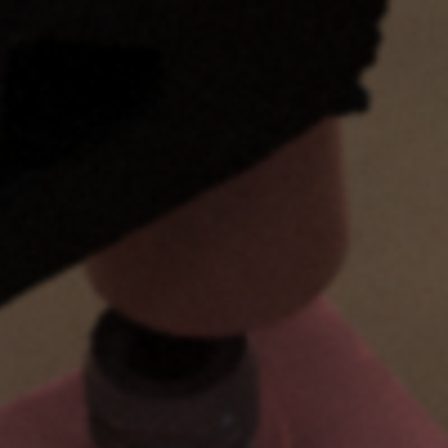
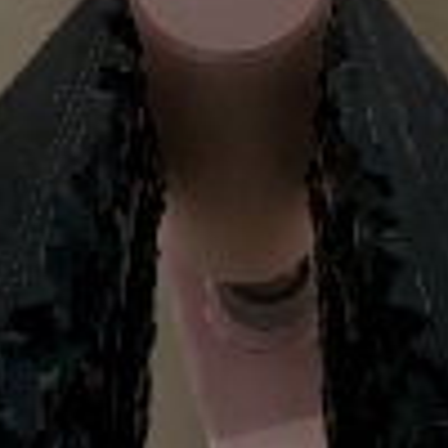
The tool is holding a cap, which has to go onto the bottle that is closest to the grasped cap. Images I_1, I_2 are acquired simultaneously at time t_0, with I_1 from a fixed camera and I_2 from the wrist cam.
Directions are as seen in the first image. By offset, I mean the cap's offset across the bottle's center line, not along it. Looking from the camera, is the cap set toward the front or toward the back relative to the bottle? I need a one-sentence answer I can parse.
It is set toward the back.
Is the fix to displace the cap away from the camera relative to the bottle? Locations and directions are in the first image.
No
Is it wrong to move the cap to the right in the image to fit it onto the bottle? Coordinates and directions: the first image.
Yes
